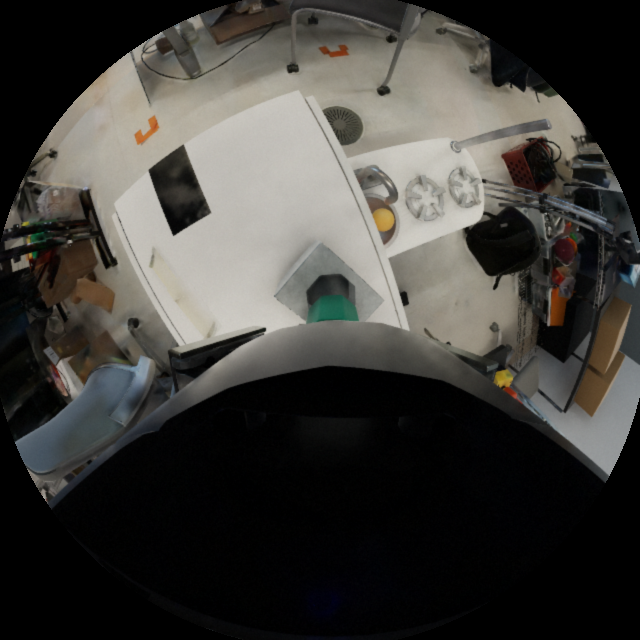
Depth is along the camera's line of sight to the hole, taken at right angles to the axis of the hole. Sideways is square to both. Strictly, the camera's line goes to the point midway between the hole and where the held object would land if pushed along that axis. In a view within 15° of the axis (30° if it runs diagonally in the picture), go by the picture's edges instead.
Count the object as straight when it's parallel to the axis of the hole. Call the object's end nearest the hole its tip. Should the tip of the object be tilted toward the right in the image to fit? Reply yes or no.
no
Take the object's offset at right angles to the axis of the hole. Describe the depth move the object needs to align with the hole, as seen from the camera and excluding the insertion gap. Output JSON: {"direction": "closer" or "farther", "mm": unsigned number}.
{"direction": "closer", "mm": 13}
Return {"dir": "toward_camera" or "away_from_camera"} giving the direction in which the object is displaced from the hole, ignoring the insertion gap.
{"dir": "away_from_camera"}
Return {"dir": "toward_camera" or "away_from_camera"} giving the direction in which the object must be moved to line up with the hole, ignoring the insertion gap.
{"dir": "toward_camera"}
